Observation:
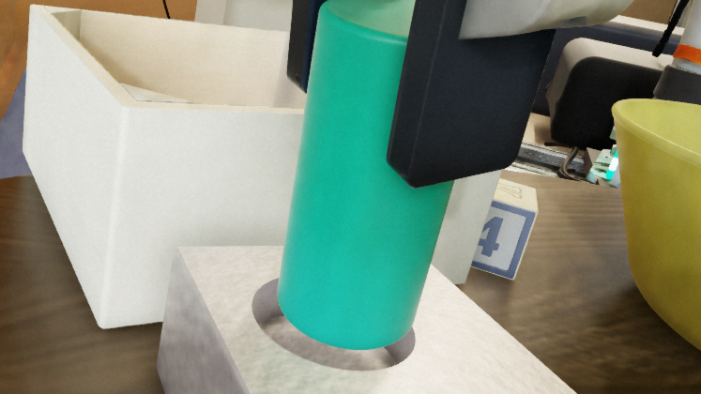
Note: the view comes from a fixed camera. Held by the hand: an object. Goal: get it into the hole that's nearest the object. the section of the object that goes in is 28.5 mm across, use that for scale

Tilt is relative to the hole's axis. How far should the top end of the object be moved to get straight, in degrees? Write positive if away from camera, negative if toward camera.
+9°
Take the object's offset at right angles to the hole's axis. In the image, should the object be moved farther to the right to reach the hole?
No
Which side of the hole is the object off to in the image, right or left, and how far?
Right, 1.6 mm
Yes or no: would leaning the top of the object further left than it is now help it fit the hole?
no
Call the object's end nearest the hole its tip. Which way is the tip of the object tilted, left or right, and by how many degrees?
Right, 2 degrees
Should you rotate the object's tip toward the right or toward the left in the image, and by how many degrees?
Toward the left, 2°
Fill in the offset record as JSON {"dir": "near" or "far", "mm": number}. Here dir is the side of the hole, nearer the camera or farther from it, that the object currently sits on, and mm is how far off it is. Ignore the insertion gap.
{"dir": "far", "mm": 2.4}
